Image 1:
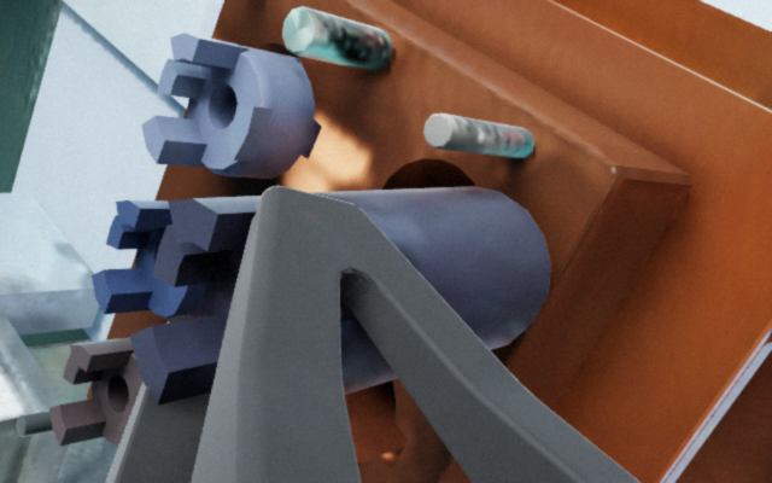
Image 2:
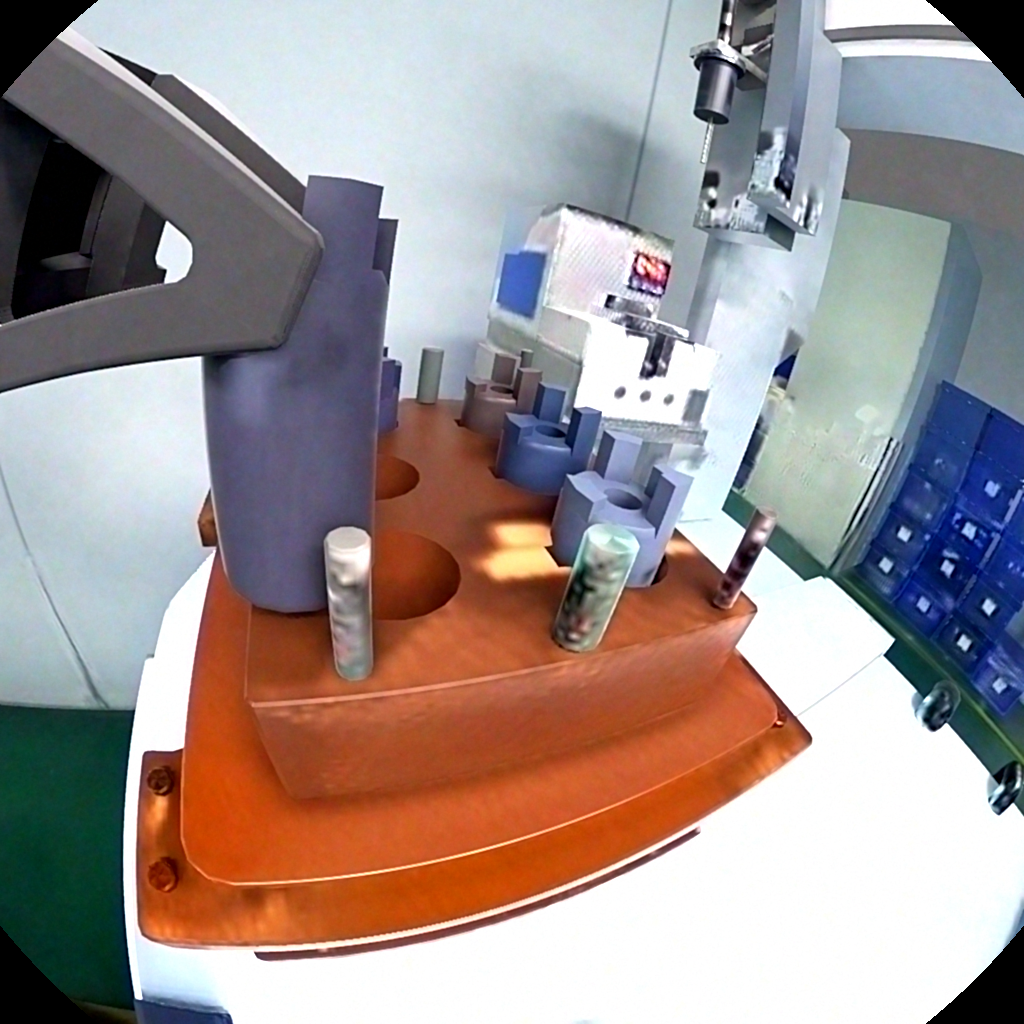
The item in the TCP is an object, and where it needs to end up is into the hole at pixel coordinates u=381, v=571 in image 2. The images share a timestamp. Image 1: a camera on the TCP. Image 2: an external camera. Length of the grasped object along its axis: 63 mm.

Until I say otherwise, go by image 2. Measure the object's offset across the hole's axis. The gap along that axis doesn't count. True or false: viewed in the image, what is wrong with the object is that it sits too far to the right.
False

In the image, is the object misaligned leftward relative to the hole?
Yes

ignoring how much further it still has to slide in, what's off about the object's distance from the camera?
it's too close

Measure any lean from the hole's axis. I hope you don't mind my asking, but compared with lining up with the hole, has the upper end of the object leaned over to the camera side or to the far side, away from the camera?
Far side

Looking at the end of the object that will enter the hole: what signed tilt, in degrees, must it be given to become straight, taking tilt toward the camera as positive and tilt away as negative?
-4°

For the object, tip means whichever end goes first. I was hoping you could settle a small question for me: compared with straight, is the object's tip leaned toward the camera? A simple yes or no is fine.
Yes
